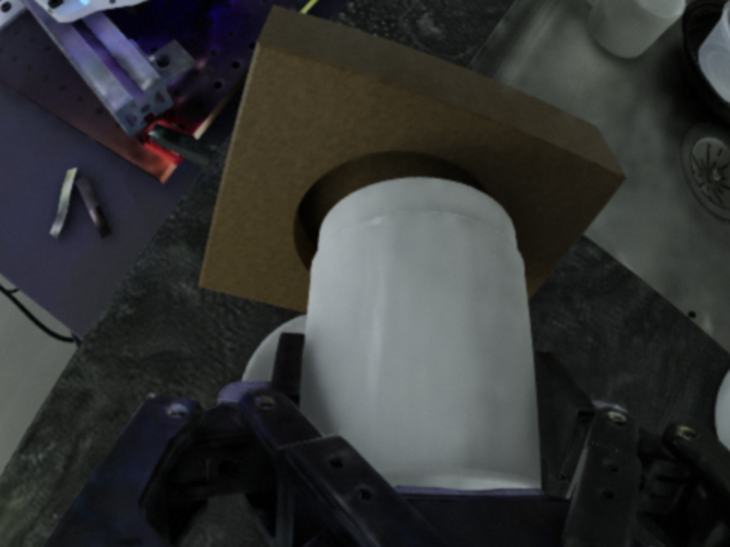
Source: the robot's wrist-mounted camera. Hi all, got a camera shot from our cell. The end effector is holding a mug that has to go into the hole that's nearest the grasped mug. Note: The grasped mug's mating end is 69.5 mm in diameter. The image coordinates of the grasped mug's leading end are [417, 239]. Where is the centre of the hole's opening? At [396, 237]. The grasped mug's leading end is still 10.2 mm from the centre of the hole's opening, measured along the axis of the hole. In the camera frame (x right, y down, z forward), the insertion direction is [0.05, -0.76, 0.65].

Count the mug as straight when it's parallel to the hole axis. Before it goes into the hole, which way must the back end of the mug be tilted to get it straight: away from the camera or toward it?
The back end must be tilted 12° toward the camera.
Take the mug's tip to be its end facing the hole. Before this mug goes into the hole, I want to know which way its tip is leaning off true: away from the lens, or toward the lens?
Toward the lens
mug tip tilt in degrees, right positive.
3
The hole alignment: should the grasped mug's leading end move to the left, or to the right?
Left
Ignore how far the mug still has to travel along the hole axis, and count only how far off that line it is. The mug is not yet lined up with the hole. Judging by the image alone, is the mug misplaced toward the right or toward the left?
Toward the right
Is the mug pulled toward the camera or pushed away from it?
pulled
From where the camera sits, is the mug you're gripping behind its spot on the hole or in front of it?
In front
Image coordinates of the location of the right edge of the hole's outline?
[498, 231]
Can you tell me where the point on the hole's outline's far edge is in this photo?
[402, 306]
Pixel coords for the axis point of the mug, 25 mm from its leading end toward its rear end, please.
[418, 304]
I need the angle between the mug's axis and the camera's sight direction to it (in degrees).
54
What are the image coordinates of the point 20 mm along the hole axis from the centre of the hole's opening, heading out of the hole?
[398, 277]
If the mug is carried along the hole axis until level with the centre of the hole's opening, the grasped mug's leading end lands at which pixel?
[415, 220]
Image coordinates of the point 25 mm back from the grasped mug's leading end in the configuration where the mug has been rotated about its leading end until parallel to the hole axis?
[422, 293]
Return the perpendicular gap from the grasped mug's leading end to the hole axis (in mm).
10.4
